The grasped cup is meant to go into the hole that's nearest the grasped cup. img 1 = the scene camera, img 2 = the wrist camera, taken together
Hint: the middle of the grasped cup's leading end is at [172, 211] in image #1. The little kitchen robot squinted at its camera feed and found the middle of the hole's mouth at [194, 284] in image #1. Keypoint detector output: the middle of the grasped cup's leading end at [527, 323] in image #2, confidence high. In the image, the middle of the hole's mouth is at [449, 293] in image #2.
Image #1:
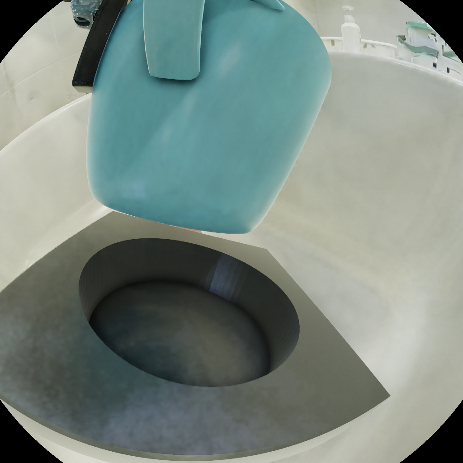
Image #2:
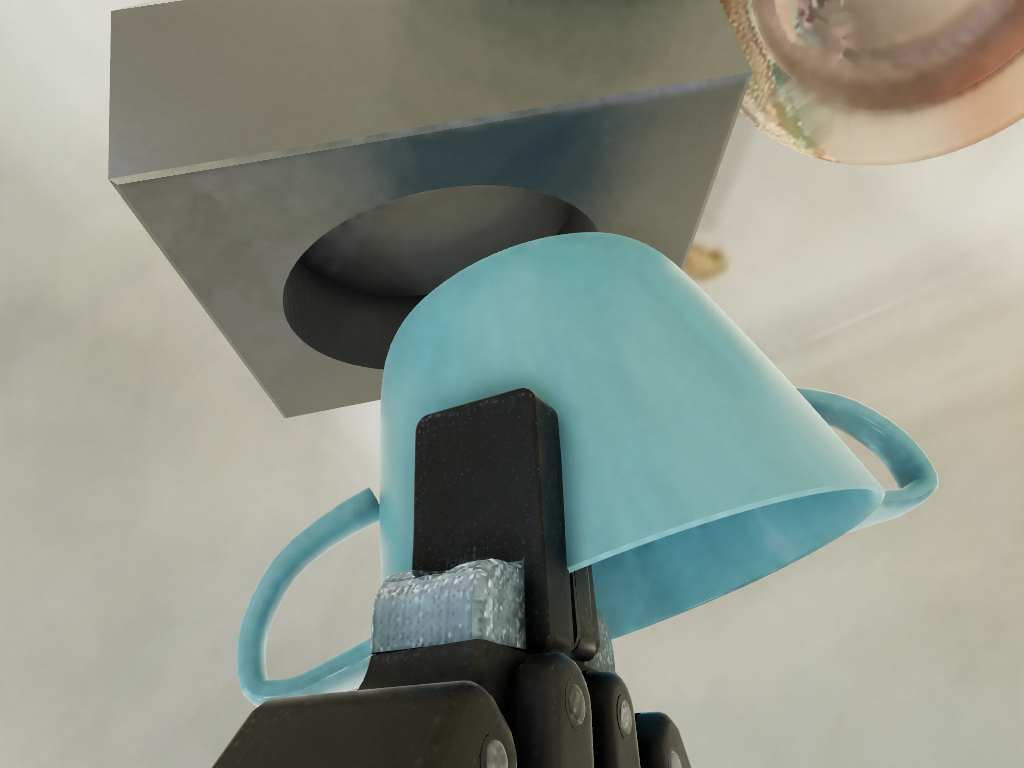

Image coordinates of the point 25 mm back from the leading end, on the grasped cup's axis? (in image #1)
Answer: [187, 150]

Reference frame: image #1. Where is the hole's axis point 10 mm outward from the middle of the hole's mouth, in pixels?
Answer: [201, 260]

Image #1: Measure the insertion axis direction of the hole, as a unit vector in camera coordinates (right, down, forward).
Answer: [-0.30, 0.92, 0.24]

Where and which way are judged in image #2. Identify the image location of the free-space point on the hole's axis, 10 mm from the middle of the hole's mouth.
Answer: [456, 327]

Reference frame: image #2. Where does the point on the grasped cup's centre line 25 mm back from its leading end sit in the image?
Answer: [564, 418]

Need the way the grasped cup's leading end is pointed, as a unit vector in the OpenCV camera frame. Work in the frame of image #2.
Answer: [-0.32, -0.85, 0.43]

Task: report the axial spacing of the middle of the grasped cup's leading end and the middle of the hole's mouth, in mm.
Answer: 20.7

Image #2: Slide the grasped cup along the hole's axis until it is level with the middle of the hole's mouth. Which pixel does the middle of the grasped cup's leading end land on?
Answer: [508, 250]

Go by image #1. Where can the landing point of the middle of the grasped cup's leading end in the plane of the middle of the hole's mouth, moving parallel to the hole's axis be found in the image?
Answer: [162, 257]

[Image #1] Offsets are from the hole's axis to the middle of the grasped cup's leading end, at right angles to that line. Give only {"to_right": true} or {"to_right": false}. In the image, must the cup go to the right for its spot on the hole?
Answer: {"to_right": true}

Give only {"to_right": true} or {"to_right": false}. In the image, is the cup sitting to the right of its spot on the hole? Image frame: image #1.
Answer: {"to_right": false}

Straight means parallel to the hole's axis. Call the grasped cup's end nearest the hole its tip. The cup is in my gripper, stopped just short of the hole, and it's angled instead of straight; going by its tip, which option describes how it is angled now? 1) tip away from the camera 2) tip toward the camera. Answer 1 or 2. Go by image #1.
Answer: 2

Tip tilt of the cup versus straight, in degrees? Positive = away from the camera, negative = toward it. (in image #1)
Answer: -6°

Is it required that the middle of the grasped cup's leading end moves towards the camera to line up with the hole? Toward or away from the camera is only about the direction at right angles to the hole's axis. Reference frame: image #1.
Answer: Yes

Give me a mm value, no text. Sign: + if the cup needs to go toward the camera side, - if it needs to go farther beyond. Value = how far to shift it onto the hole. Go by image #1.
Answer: 15.0

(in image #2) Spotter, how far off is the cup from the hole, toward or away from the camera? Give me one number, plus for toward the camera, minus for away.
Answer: +13.2 mm

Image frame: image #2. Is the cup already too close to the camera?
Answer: Yes
